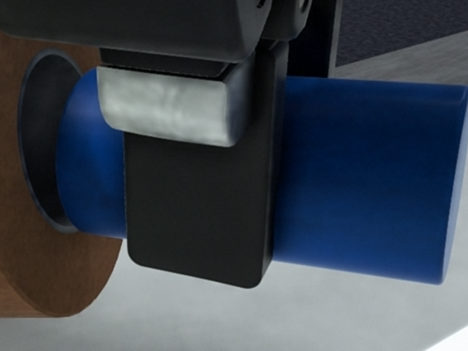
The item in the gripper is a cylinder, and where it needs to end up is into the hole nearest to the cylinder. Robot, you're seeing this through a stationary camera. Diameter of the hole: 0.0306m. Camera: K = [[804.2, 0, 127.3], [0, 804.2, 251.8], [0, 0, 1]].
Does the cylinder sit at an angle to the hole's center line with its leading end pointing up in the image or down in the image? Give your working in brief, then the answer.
Leading end at (95, 151)
50 mm back along its center line: (384, 180)
If it were straight, that would be at (388, 123)
The difference has a component of 54.9 px down in the image
At about 6.52 px/mm, that's 54.9 / 6.52 = 8.4 mm
Its back end leans asin(8.4 / 50) = 10° that way, so its leading end points up in the image
So: up
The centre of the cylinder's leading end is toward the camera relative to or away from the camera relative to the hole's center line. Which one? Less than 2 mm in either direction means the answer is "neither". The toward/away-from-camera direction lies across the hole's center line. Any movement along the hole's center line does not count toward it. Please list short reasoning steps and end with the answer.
Leading end at (95, 151), hole at (64, 141)
Gap along the axis ≈ 5.4 mm
Pushed straight in, it lands at (68, 153)
Its miss has a component of 3.0 px away from the camera
Scale that way ≈ 2.47 px/mm
Offset = 3.0 / 2.47 = 1.2 mm
So: neither
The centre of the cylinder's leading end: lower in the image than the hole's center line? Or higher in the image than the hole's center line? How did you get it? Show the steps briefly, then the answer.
Leading end at (95, 151), hole at (64, 141)
Gap along the axis ≈ 5.4 mm
Pushed straight in, it lands at (68, 153)
Its miss has a component of 12.6 px down in the image
Scale that way ≈ 5.6 px/mm
Offset = 12.6 / 5.6 = 2.2 mm
So: lower
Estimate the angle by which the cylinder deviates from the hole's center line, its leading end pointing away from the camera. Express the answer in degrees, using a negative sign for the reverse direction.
3
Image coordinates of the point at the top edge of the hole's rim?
(55, 54)
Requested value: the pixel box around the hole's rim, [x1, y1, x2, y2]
[20, 54, 99, 226]
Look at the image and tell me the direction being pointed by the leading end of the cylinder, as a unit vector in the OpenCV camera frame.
[-0.90, -0.14, 0.41]
